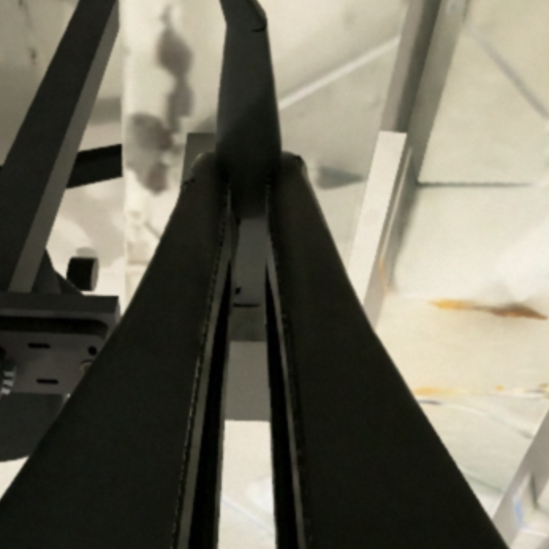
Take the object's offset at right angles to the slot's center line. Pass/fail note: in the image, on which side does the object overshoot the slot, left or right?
Right
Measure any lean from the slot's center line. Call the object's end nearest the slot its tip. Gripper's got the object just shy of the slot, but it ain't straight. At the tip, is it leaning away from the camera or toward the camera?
Away
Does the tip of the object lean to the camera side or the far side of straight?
It leans to the far side, by 16.6°.
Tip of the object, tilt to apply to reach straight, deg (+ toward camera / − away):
16.6°
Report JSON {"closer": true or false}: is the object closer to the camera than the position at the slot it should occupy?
{"closer": true}
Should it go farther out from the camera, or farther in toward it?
Farther out from the camera, 2 mm.
